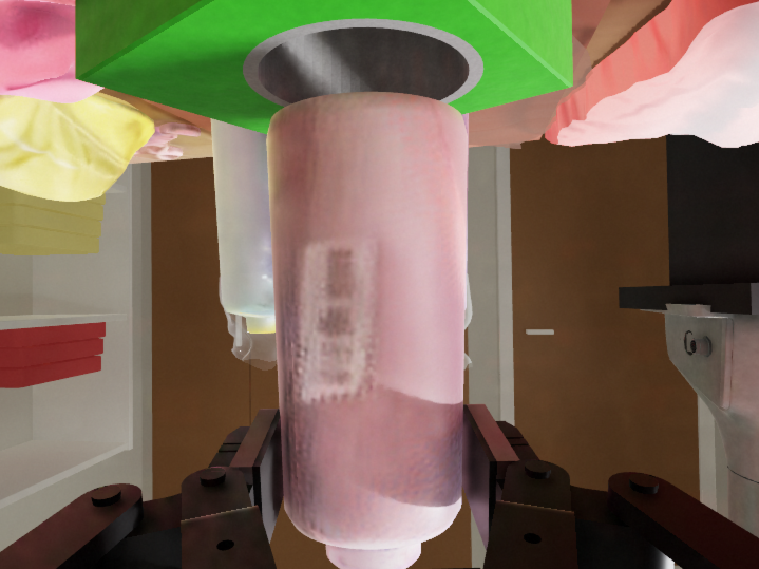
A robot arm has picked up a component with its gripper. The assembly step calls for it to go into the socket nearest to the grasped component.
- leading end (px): [366, 121]
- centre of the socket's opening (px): [363, 79]
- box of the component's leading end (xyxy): [270, 85, 462, 147]
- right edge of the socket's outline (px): [467, 78]
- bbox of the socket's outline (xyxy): [257, 27, 469, 114]
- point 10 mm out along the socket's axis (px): [363, 115]
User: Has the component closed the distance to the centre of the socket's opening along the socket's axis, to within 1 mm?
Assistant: no
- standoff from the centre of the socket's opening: 10.7 mm
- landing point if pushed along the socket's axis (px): [366, 83]
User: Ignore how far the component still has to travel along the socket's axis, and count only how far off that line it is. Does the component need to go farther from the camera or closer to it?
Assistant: Closer to the camera, by 3.0 mm.
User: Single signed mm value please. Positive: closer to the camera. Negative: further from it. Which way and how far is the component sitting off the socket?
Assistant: -3.0
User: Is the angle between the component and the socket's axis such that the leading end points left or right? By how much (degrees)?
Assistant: 0.2° left
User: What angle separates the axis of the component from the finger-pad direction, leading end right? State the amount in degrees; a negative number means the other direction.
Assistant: 0.3
